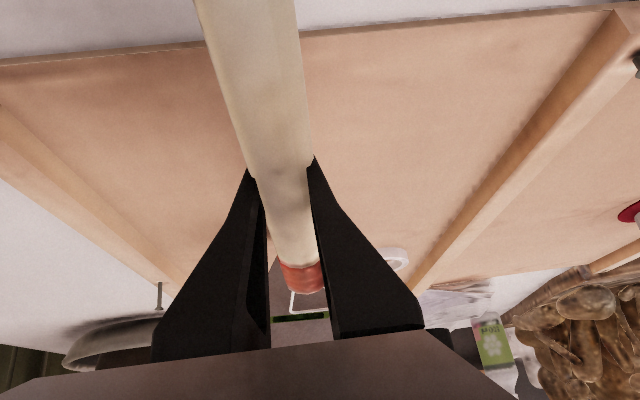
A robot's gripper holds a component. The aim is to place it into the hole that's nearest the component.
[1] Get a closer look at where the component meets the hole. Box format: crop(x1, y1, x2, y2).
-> crop(260, 210, 400, 350)
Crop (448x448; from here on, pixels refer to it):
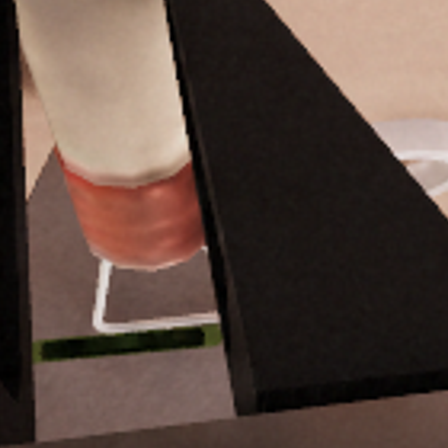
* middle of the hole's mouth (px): [122, 343]
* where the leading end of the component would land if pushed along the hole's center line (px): [175, 329]
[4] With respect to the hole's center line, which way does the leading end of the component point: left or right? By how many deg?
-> right, 3°
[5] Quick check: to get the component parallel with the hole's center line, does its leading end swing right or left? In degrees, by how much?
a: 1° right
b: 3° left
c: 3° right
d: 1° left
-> b
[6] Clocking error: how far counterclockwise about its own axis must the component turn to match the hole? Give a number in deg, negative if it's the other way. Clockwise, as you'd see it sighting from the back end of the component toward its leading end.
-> -1
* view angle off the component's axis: 20°
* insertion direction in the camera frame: [0.02, 0.45, 0.90]
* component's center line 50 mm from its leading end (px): [154, 229]
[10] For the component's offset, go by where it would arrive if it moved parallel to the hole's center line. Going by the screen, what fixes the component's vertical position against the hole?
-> Bring it lower
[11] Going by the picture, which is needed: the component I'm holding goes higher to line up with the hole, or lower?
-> lower
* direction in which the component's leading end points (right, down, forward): [0.06, 0.57, 0.82]
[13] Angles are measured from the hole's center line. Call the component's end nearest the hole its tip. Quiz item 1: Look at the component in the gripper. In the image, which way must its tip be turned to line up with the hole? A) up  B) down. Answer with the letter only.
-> A
